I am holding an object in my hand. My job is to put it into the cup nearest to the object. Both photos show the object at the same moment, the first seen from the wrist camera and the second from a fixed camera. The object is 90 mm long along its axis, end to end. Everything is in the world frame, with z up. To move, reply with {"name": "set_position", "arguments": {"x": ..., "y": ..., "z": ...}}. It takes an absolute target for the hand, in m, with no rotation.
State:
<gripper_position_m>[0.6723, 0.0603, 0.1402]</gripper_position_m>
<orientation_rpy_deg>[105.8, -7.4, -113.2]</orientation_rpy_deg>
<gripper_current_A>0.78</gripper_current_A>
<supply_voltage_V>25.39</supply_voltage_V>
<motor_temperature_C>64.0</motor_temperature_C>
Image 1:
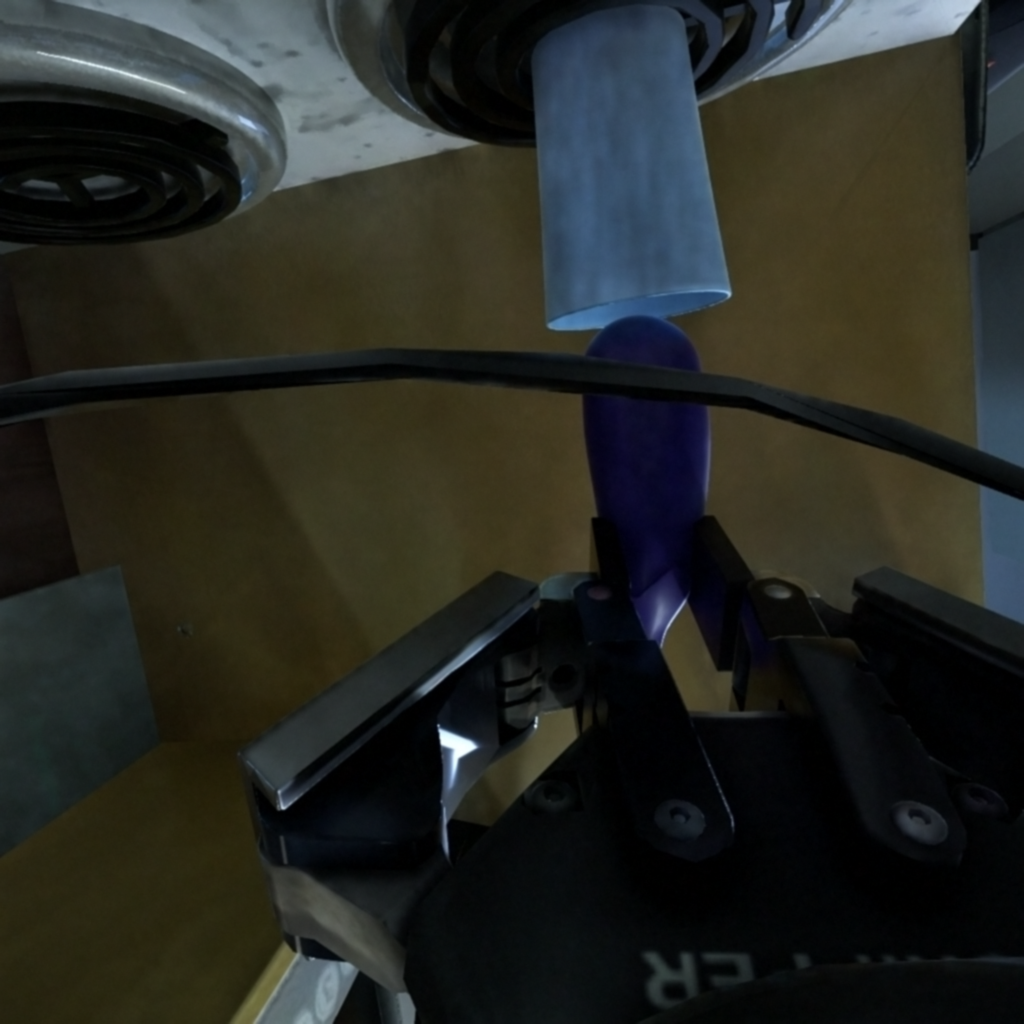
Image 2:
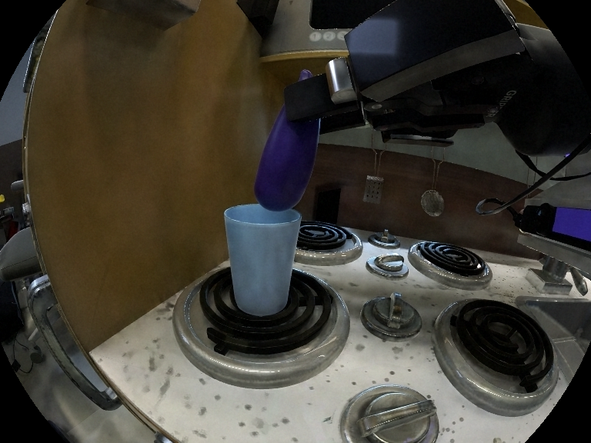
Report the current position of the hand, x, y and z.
[0.6723, 0.0603, 0.1402]
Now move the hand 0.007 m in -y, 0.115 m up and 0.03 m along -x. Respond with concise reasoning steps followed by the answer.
Now at [0.6723, 0.0603, 0.1402]
Move by [-0.0300, -0.0070, 0.1150]
x: 0.6723 - 0.0300 = 0.6423
y: 0.0603 - 0.0070 = 0.0533
z: 0.1402 + 0.1150 = 0.2552
Final answer: {"name": "set_position", "arguments": {"x": 0.6423, "y": 0.0533, "z": 0.2552}}
